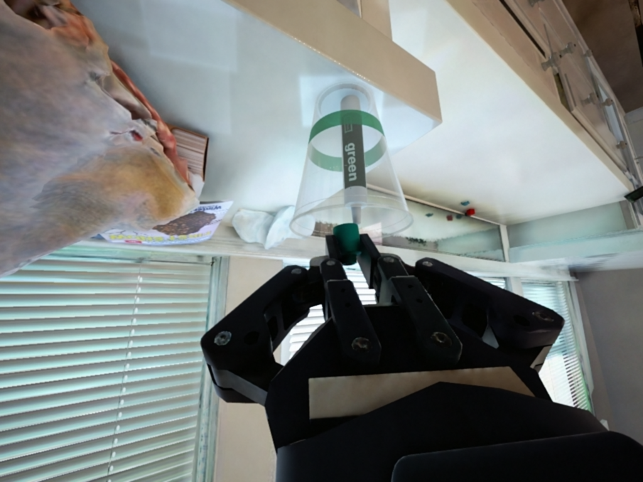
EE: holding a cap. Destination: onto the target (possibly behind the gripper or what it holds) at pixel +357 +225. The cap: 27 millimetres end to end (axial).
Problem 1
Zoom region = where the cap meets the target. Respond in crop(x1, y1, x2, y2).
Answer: crop(300, 190, 400, 290)
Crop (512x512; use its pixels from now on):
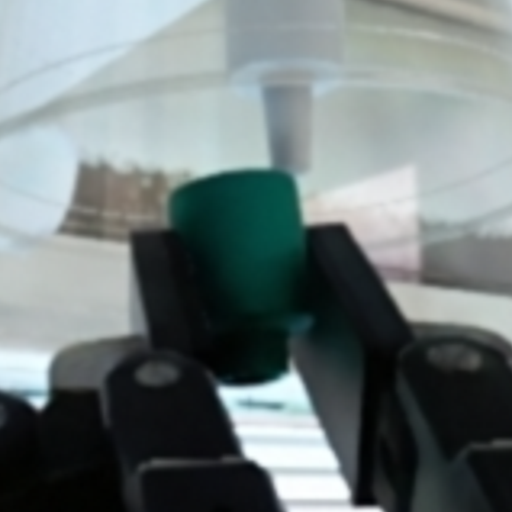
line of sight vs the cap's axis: 70°

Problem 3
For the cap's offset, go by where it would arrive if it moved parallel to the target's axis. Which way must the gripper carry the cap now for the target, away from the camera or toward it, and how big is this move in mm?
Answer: Away from the camera, 8 mm.

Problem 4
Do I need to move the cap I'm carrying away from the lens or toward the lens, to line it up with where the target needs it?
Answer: I need to move it away from the lens.
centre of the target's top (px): [291, 180]
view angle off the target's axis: 73°

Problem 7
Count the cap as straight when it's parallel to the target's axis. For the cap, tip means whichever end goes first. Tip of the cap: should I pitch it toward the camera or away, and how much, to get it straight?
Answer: Toward, 4°
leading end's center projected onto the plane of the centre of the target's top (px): [230, 167]
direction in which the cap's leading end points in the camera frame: [-0.07, -0.95, 0.30]
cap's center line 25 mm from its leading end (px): [249, 364]
